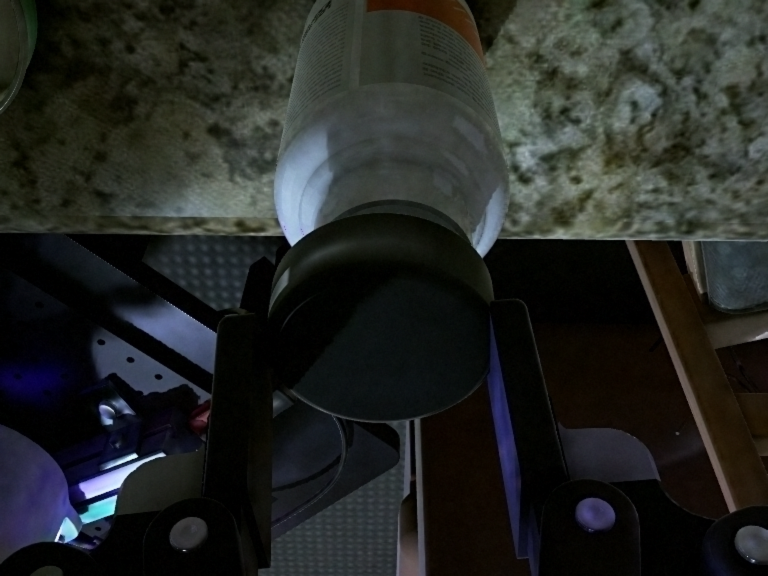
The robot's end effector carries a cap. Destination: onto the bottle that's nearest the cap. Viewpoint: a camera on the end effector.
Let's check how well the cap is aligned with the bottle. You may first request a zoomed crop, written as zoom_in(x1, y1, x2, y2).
zoom_in(190, 90, 540, 440)
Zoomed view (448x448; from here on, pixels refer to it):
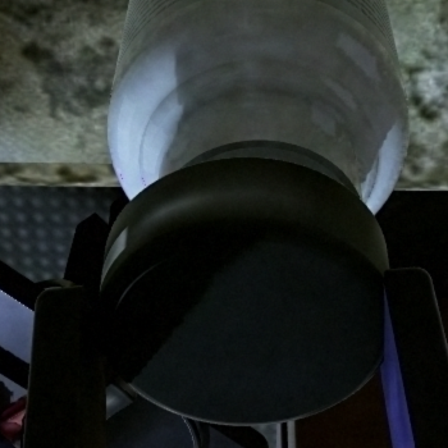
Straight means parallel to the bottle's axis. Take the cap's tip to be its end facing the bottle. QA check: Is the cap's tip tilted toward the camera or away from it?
The tip is tilted 4° toward the camera.
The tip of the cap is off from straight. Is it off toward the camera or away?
toward
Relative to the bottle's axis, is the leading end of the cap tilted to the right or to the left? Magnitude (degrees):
Left, 1°
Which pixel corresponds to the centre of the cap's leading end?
x=245, y=265
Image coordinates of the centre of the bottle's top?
x=259, y=229
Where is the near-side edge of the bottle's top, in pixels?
x=259, y=139
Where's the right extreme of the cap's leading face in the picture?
x=386, y=264
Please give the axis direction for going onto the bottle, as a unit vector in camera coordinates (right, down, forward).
[0.00, -0.63, 0.77]
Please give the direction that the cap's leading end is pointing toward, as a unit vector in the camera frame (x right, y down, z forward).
[-0.01, -0.69, 0.73]
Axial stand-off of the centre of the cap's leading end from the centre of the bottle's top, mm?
8.4 mm
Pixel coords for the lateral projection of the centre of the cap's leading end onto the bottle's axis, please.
x=259, y=265
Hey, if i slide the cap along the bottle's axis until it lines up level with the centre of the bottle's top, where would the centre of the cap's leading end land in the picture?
x=246, y=229
